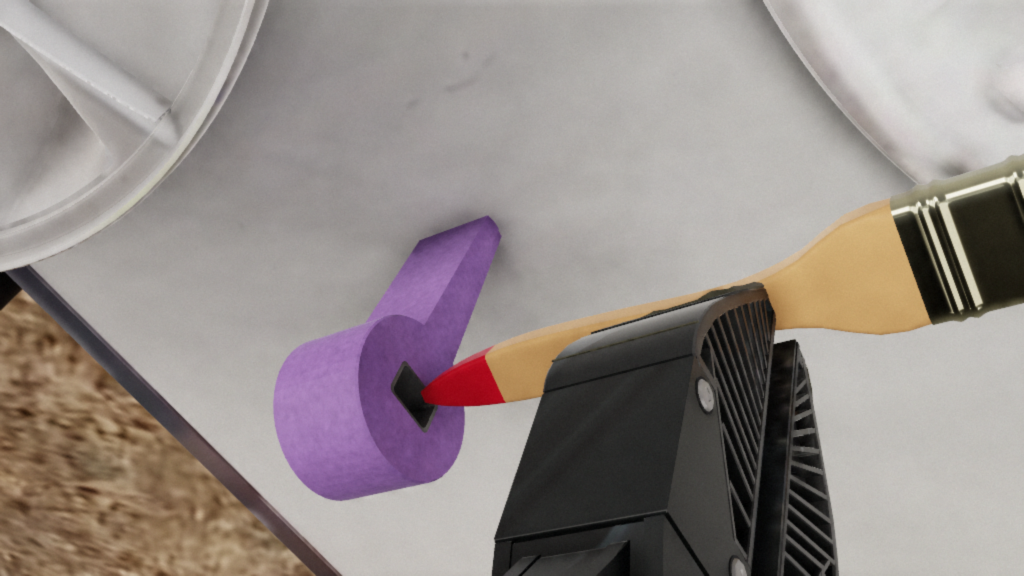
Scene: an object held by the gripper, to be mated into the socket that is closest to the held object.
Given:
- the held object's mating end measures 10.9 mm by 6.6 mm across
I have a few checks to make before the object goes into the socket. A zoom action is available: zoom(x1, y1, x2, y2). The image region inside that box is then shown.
zoom(350, 250, 600, 500)
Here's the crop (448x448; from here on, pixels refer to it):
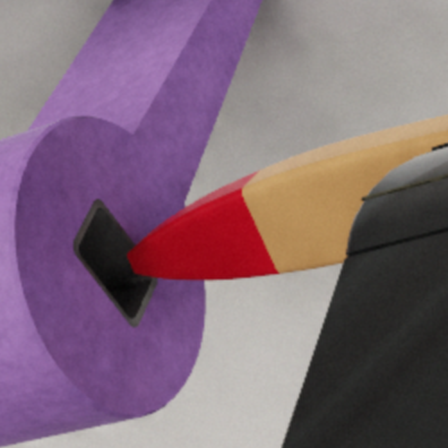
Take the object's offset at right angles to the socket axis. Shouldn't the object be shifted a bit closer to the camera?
Yes
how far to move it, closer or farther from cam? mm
closer, 4.2 mm
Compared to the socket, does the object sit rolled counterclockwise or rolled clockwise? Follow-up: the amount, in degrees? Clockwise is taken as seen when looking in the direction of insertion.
clockwise, 17°
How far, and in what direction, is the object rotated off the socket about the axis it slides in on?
17 degrees clockwise
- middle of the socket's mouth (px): (116, 263)
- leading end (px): (137, 257)
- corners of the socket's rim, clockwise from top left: (99, 203), (154, 275), (132, 322), (76, 250)
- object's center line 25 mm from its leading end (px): (307, 211)
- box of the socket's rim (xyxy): [76, 203, 154, 322]
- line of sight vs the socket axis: 53°
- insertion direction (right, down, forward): [-0.83, 0.26, 0.49]
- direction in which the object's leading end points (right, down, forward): [-0.83, 0.27, 0.49]
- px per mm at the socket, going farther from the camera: 5.0
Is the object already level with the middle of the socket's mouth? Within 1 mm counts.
yes
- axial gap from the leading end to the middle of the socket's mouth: 0.2 mm
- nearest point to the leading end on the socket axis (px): (117, 262)
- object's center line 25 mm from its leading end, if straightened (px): (307, 212)
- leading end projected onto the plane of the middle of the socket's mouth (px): (136, 258)
